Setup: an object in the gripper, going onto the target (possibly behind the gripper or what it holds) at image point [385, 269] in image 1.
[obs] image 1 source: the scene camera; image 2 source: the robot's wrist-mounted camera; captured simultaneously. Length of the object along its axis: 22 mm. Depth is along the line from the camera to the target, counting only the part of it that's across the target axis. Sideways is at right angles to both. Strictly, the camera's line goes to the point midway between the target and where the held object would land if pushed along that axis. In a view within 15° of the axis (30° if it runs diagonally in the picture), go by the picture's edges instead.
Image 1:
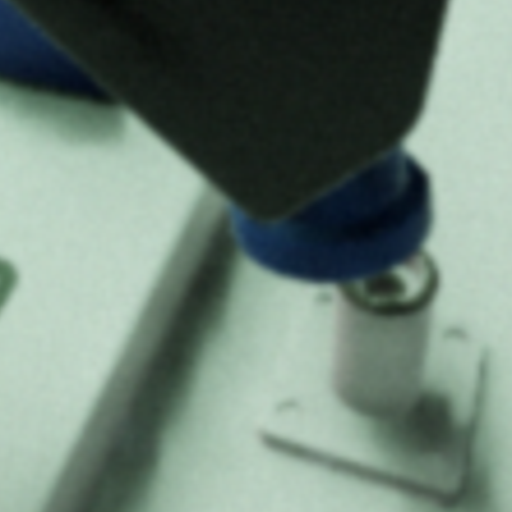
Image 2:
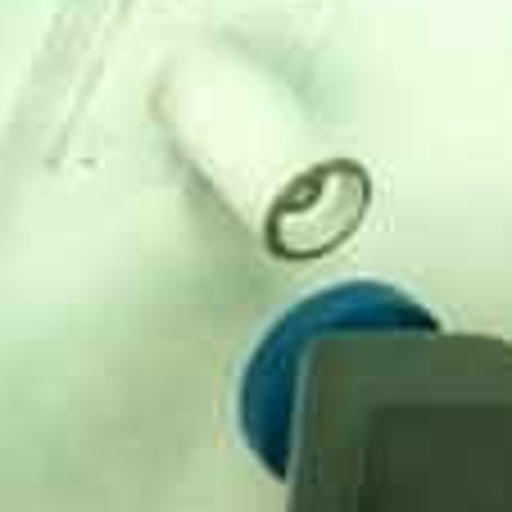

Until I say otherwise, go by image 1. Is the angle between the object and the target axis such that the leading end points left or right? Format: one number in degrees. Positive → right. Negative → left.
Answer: 8
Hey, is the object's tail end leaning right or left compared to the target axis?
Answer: Left
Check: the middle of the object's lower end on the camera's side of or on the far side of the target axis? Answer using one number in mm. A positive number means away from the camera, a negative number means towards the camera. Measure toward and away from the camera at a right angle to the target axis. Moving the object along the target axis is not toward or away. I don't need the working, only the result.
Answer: -4.9
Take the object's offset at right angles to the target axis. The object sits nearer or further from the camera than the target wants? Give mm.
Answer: Nearer, 4.9 mm.
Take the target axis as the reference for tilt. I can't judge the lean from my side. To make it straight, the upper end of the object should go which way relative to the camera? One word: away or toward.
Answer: toward
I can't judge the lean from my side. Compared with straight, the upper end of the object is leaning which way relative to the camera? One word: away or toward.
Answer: away
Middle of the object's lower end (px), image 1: [331, 222]
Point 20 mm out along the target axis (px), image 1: [404, 83]
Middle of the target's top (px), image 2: [321, 214]
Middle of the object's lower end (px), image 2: [333, 375]
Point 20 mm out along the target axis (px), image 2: [493, 403]
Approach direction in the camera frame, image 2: [-0.60, -0.65, 0.46]
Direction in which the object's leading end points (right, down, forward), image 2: [-0.56, -0.51, 0.65]
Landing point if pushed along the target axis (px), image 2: [249, 279]
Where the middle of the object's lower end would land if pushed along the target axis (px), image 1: [327, 310]
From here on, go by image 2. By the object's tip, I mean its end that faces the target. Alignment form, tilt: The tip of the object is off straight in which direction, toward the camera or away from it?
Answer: The tip is off straight by 13° away from the camera.
